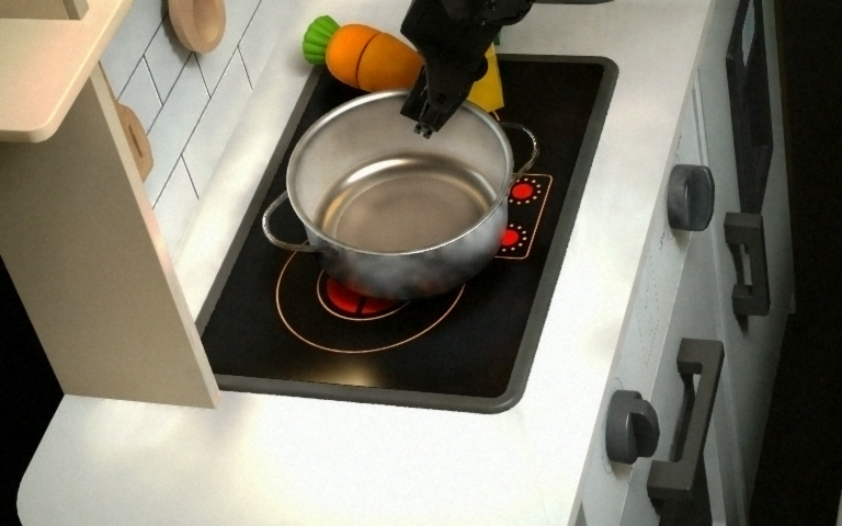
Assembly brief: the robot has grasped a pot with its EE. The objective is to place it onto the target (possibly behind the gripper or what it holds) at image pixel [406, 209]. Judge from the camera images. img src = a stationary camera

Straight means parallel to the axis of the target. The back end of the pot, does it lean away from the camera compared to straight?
No
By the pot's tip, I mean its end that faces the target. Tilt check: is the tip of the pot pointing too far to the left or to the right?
left
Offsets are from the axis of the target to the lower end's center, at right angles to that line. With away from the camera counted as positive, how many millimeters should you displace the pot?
29.8 mm
